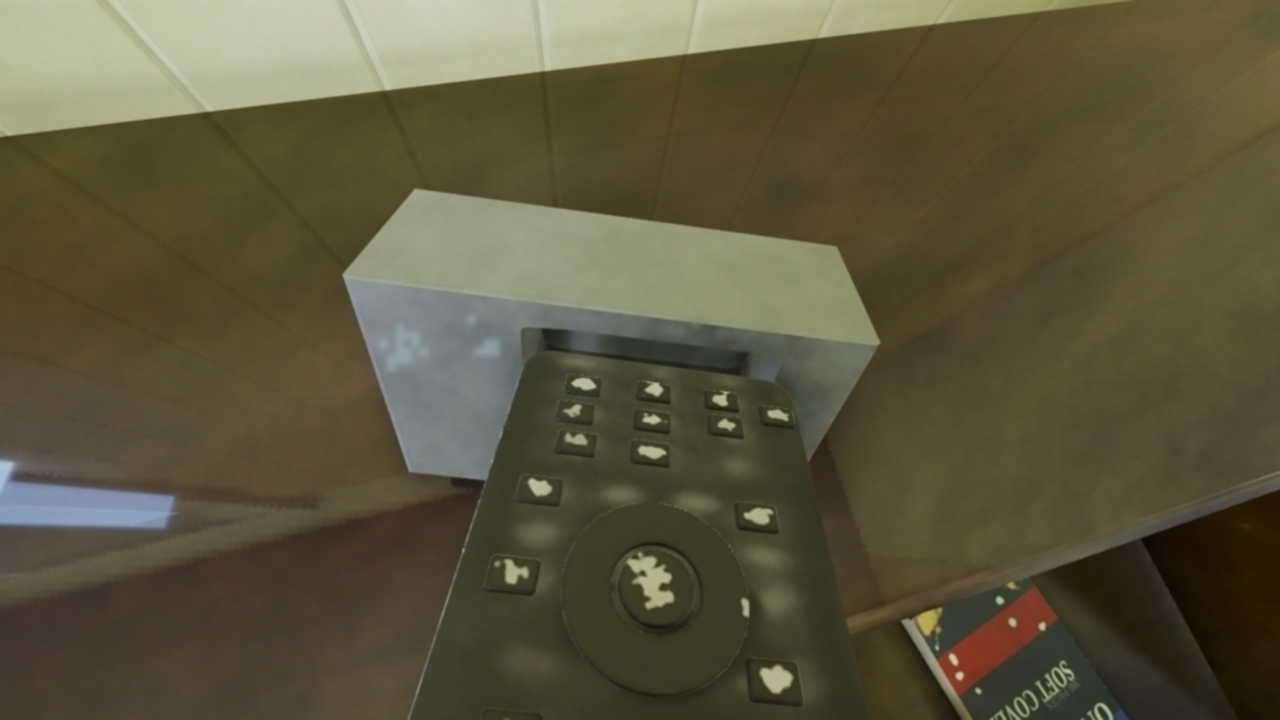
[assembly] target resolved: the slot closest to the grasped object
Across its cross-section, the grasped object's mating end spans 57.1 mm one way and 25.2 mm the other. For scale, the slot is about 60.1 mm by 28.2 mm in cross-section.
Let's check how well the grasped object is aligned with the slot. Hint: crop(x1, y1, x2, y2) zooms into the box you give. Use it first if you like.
crop(320, 70, 970, 720)
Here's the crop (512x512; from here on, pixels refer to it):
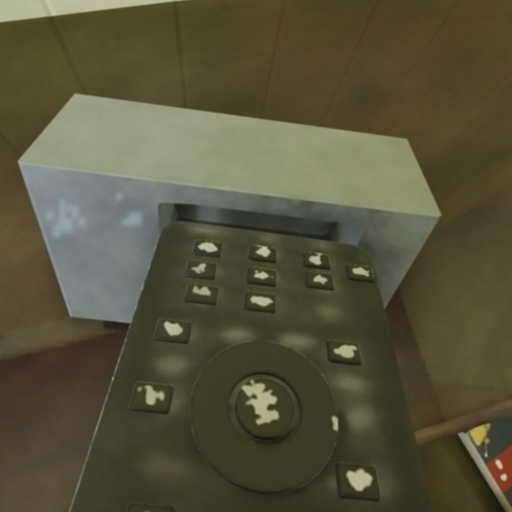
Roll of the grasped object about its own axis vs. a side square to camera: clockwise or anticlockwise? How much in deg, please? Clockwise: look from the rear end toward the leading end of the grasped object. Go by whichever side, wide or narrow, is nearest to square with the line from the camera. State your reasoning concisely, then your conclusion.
Across its leading end, its midline runs from (171, 247) to (350, 271)
Square to the camera, that would run from (172, 255) to (353, 263)
So it's rolled about 7° clockwise
Answer: Clockwise, 7°
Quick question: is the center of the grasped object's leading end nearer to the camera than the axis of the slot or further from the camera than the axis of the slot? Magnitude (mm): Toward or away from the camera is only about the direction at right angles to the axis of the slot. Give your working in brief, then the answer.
Leading end at (262, 259), slot at (256, 246)
Gap along the axis ≈ 7.4 mm
Pushed straight in, it lands at (263, 241)
Its miss has a component of 5.6 px nearer to the camera
Scale that way ≈ 2.28 px/mm
Offset = 5.6 / 2.28 = 2.5 mm
Answer: Nearer, 2.5 mm
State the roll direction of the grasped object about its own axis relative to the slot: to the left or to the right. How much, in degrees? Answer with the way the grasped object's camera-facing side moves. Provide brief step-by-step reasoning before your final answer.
Across its leading end, its midline runs from (171, 247) to (350, 271)
Matched to the slot, that would run from (171, 248) to (351, 270)
So it's rolled about 1° to the right
Answer: Right, 1°
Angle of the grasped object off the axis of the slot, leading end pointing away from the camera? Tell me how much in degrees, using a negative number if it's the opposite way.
1
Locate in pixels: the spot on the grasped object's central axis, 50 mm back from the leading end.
(255, 443)
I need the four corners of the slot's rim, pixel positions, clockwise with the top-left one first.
(157, 199), (366, 225), (339, 286), (161, 265)
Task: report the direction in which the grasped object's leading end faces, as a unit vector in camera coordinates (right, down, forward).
[0.05, -0.67, 0.74]
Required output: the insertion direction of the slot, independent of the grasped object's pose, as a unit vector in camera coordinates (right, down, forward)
[0.05, -0.69, 0.73]
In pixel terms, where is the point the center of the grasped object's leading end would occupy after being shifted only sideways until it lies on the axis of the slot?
(255, 264)
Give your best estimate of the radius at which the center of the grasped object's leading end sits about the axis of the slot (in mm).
3.1 mm
